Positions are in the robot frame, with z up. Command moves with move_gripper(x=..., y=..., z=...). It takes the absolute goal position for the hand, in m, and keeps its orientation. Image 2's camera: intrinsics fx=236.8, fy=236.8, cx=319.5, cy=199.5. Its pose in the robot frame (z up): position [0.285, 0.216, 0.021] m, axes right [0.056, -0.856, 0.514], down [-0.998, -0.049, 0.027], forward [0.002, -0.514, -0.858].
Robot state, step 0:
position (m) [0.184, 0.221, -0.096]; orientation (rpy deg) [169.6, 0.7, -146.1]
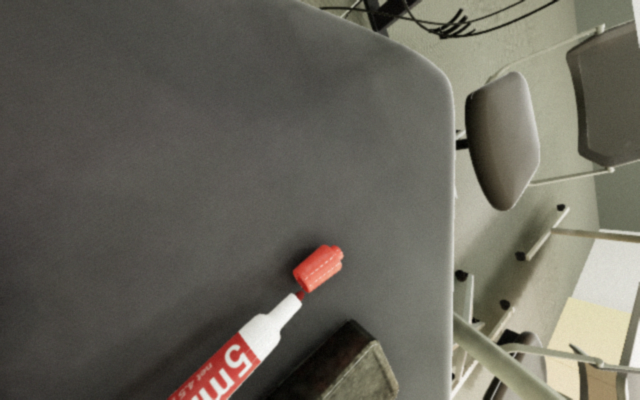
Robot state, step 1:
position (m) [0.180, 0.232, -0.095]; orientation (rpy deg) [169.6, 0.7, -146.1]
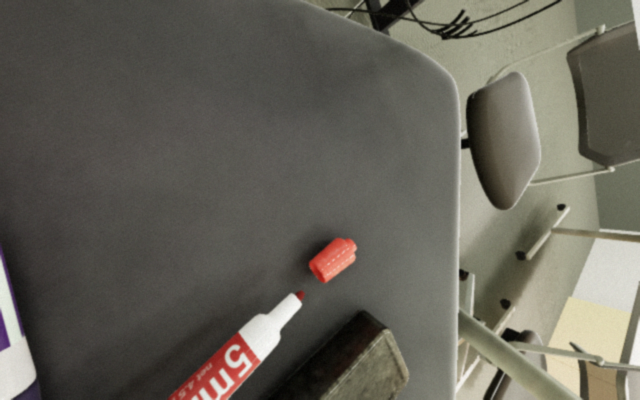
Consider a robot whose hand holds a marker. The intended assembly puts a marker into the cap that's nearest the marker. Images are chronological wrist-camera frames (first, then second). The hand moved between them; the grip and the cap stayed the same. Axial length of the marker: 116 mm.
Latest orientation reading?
[169.6, 0.7, -146.1]
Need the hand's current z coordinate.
-0.095 m
